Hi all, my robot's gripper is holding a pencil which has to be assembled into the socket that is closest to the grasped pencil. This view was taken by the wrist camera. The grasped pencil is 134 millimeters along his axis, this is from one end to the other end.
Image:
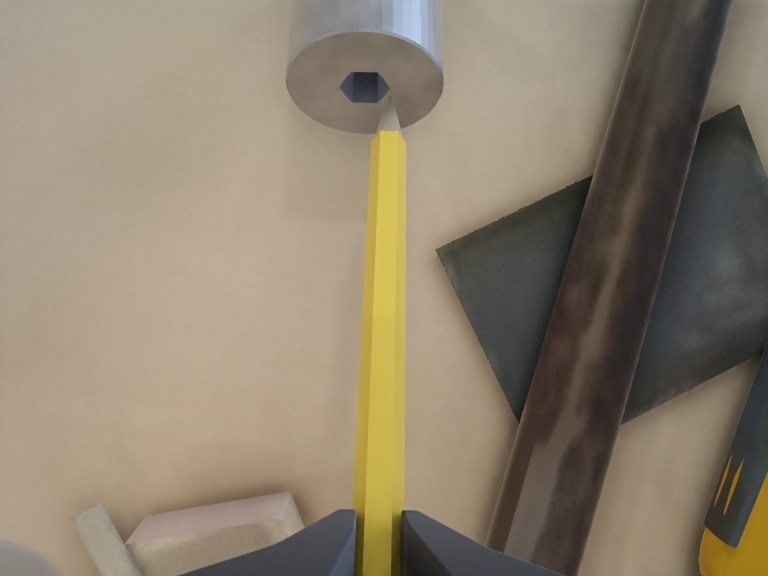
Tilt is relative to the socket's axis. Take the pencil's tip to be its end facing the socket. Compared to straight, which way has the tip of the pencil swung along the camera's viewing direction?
Away from the camera

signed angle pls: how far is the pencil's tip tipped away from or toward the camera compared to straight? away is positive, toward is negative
+14°

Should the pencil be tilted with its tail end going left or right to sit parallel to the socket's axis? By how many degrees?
1° right

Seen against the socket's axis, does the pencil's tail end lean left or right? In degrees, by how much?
1° left

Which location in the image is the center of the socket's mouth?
x=364, y=87

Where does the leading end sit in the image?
x=390, y=97

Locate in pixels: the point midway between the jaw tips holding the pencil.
x=376, y=550

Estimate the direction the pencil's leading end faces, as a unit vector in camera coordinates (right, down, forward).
[0.02, -0.79, 0.61]

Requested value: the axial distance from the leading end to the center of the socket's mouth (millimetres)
3

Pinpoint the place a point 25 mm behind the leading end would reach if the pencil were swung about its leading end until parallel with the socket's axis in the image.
x=388, y=188

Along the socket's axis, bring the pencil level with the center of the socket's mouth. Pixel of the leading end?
x=390, y=87
